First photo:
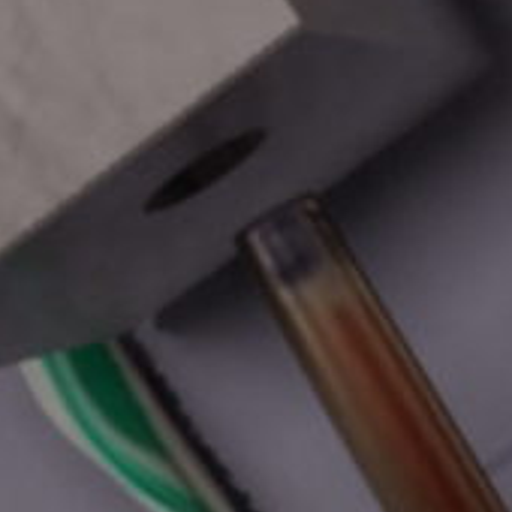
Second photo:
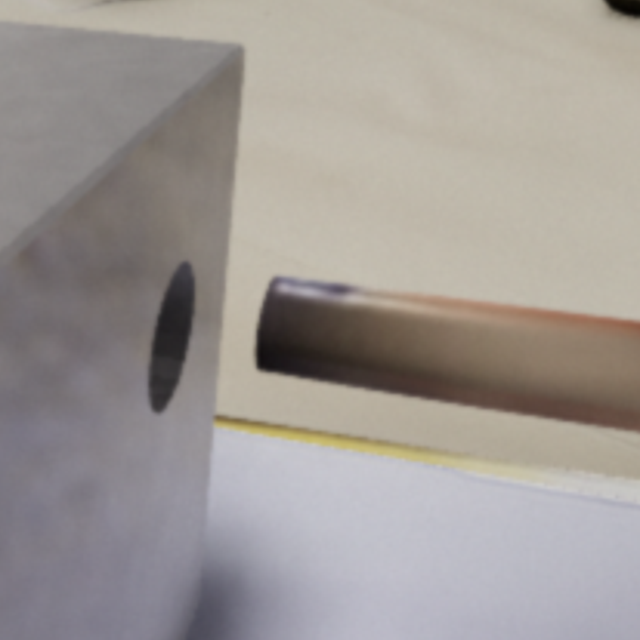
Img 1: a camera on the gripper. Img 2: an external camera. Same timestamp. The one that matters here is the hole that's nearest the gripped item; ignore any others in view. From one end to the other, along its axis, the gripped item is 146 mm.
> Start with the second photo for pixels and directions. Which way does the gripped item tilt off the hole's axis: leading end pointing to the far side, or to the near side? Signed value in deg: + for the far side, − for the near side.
2

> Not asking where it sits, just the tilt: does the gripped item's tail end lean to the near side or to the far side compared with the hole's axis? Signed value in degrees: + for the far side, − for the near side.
-2

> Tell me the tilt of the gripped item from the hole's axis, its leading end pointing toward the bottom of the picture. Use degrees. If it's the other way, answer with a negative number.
1

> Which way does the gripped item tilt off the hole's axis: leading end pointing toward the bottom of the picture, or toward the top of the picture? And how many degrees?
1 degree down

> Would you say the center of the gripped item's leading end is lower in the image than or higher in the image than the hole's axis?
Higher

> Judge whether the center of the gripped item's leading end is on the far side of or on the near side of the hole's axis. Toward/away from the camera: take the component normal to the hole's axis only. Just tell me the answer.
Far side
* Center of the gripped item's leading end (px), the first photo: (272, 216)
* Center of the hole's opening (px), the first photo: (205, 171)
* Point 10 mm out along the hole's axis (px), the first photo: (259, 256)
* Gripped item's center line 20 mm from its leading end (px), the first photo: (378, 396)
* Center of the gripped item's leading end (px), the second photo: (266, 322)
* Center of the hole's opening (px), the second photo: (173, 338)
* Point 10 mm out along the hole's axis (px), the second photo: (281, 356)
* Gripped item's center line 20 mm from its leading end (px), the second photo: (493, 355)
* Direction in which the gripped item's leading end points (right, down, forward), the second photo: [-0.94, -0.18, 0.27]
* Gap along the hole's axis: 8 mm
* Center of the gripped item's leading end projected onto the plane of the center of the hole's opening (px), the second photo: (184, 309)
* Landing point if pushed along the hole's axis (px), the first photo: (230, 149)
